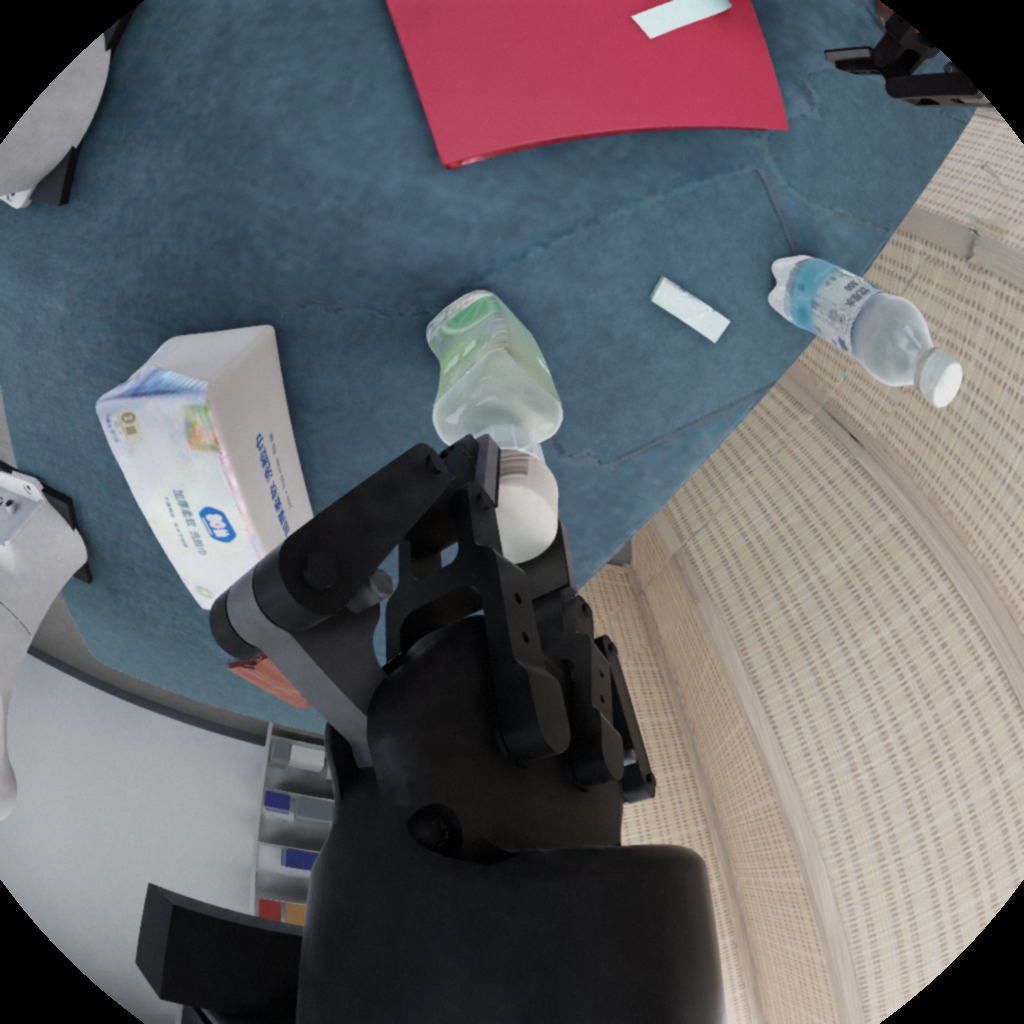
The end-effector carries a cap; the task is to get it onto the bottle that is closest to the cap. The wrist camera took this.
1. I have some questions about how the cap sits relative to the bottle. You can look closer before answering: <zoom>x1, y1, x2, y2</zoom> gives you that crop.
<zoom>410, 430, 580, 600</zoom>
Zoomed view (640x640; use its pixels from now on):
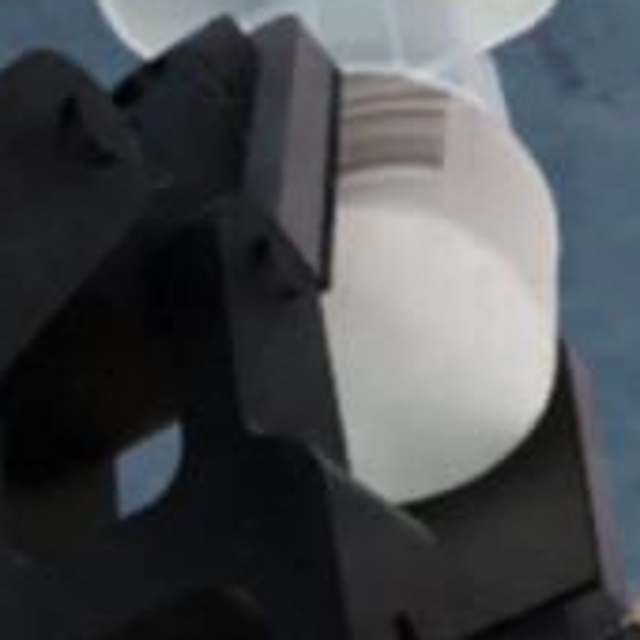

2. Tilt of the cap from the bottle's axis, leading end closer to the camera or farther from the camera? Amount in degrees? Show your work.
Leading end at (365, 238)
20 mm back along its center line: (348, 367)
If it were straight, that would be at (382, 379)
The difference has a component of 13.3 px closer to the camera
At about 7.72 px/mm, that's 13.3 / 7.72 = 1.7 mm
Its back end leans asin(1.7 / 20) = 5° that way, so its leading end points farther from the camera
Answer: farther, 5°

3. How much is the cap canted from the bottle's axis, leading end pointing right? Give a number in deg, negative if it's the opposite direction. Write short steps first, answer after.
Leading end at (365, 238)
20 mm back along its center line: (348, 367)
If it were straight, that would be at (382, 379)
The difference has a component of 32.7 px left
At about 10.96 px/mm, that's 32.7 / 10.96 = 3.0 mm
Its back end leans asin(3.0 / 20) = 9° that way, so its leading end points right
Answer: +9

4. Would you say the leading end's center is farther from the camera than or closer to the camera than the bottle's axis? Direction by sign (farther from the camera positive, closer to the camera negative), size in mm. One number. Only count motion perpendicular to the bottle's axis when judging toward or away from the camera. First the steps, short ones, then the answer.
Leading end at (365, 238), bottle at (361, 192)
Gap along the axis ≈ 7.0 mm
Pushed straight on, it lands at (359, 194)
Its miss has a component of 2.0 px farther from the camera
Scale that way ≈ 7.5 px/mm
Offset = 2.0 / 7.5 = 0.3 mm
Answer: +0.3
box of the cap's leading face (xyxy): [175, 73, 556, 382]
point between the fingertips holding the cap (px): (363, 274)
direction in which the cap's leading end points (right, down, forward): [0.07, -0.62, 0.78]
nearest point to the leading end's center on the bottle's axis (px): (366, 235)
